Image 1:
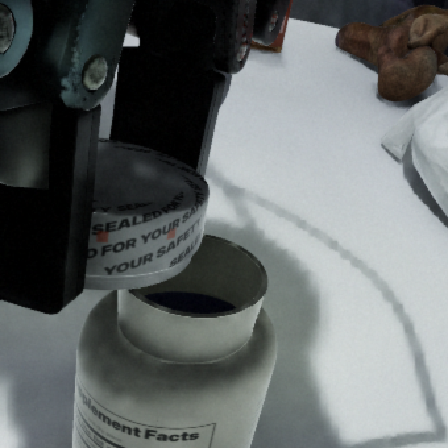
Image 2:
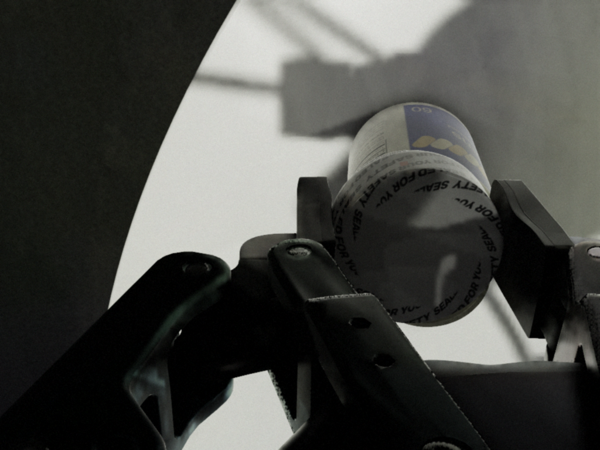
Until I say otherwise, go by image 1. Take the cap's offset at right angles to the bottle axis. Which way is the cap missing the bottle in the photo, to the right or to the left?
It's missing it to the left.
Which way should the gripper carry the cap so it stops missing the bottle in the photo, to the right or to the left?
It should carry it to the right.
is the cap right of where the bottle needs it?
no
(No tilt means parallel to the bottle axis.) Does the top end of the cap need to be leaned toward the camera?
Yes
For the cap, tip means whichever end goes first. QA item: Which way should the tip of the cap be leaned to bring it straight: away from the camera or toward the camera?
The tip should be leaned 6° away from the camera.
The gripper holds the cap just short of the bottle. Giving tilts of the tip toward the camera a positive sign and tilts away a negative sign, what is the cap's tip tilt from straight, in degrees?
+6°
